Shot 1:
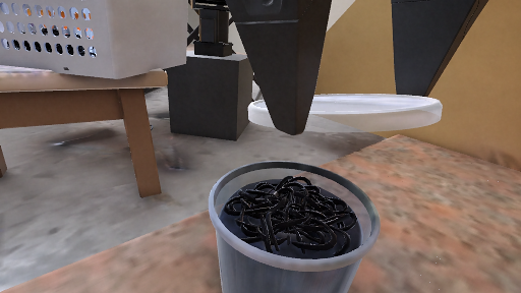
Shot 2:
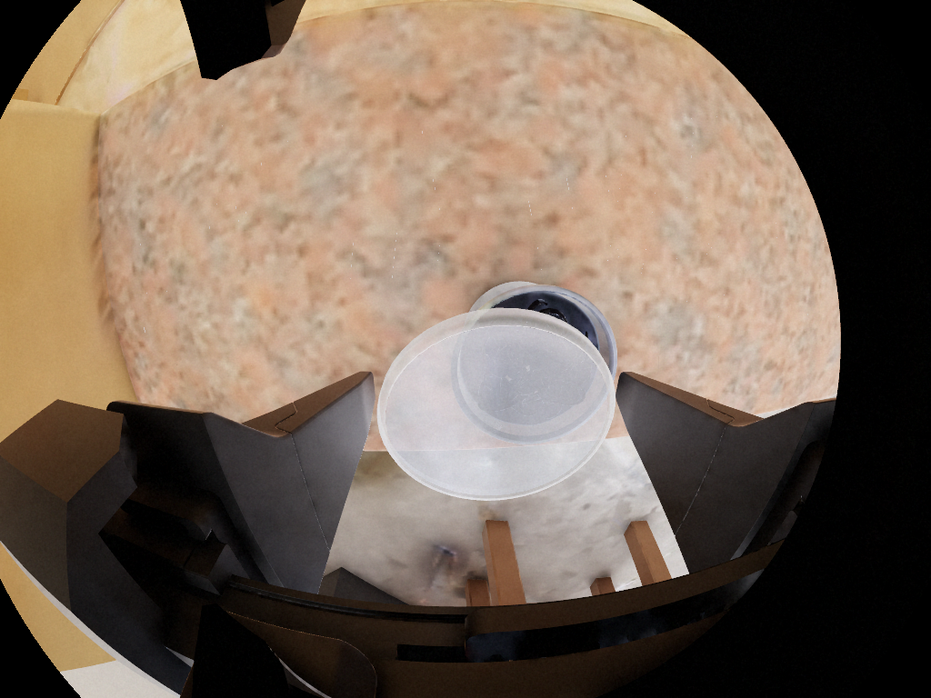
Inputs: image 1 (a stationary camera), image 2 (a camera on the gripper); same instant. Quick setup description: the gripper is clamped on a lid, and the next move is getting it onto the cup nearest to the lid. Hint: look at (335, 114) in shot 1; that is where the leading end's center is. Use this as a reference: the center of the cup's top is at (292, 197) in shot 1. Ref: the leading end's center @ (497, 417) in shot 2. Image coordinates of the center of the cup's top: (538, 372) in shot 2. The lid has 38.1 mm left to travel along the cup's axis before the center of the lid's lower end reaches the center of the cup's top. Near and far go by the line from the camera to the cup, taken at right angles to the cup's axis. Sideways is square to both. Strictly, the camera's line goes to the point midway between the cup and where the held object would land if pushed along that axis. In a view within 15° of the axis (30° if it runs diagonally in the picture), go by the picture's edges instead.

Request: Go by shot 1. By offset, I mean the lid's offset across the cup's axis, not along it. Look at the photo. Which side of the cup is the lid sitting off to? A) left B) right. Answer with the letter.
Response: B
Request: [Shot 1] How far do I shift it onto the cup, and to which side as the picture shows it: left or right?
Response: 13.4 mm to the left
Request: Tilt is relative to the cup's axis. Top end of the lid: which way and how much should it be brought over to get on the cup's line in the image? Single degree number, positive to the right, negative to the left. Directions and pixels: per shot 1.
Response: 8°
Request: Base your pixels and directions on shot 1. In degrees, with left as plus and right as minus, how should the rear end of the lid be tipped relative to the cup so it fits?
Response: -8°
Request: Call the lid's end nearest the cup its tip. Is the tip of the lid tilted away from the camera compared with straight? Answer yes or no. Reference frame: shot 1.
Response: no
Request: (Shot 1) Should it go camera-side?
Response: Yes.
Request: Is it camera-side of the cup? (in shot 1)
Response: No.
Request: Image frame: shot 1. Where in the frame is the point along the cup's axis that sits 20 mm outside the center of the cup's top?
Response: (297, 159)
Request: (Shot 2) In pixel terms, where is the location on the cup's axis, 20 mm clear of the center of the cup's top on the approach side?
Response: (548, 391)
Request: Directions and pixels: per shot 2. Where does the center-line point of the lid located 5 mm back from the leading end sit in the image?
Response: (499, 426)
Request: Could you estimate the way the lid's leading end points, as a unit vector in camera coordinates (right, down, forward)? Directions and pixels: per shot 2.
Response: [-0.02, -0.50, 0.87]
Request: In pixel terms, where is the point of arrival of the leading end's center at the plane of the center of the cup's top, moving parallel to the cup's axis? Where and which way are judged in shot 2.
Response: (488, 374)
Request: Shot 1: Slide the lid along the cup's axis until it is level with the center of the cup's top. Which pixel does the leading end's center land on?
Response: (322, 183)
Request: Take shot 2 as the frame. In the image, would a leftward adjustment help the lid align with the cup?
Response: No
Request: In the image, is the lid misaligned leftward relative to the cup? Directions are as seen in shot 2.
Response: Yes
